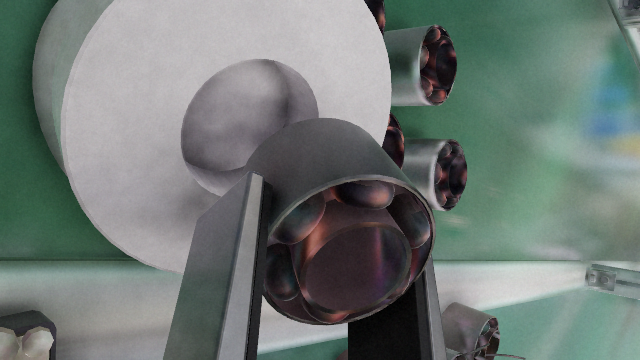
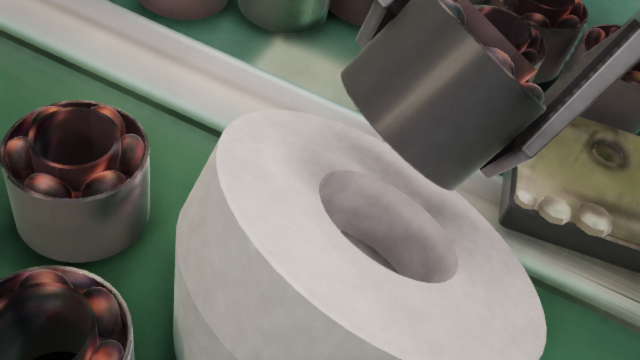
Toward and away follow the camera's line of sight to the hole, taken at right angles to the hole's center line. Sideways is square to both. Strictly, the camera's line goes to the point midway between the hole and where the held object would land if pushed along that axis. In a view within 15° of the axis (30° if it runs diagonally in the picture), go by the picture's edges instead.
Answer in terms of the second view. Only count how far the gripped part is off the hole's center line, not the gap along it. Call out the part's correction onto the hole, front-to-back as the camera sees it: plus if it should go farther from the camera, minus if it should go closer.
-5.3 mm
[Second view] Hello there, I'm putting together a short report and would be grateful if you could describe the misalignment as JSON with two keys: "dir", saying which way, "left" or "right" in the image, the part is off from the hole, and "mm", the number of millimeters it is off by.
{"dir": "left", "mm": 12.9}
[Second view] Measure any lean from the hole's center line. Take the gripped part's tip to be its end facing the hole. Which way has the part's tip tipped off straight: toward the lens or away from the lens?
Toward the lens, by 8.7°.
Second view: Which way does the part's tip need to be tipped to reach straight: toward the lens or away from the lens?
Away from the lens, by 8.7°.
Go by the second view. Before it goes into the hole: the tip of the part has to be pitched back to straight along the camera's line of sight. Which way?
Away from the lens
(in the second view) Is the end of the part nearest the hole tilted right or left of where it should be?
left
